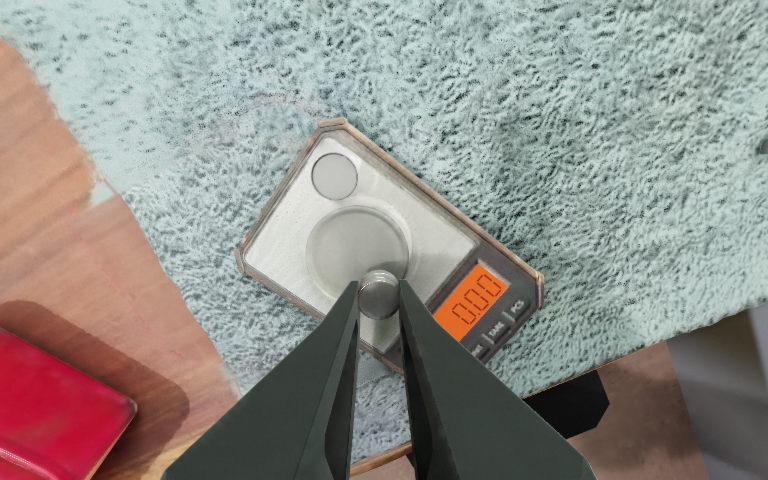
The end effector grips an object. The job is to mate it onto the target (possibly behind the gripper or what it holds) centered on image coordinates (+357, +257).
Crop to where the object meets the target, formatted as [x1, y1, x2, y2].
[290, 180, 530, 420]
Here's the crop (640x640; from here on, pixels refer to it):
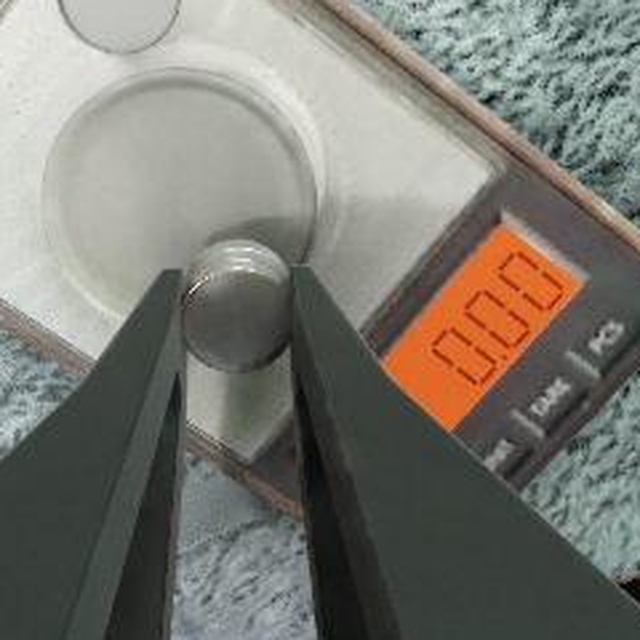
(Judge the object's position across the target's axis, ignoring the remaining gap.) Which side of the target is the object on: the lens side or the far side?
the far side
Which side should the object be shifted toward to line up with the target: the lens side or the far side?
the lens side
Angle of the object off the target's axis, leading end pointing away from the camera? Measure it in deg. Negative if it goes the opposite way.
-3
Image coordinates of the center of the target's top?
[179, 207]
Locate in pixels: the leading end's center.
[237, 288]
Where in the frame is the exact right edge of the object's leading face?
[290, 295]
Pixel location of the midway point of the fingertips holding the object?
[237, 296]
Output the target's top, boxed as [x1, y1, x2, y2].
[40, 68, 316, 334]
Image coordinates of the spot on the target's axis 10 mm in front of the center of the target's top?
[173, 225]
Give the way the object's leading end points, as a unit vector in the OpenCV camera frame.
[-0.01, -0.28, 0.96]
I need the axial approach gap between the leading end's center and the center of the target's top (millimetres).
8.9
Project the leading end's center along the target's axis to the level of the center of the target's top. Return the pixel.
[237, 268]
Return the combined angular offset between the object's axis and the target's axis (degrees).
4
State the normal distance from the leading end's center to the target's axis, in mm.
14.3
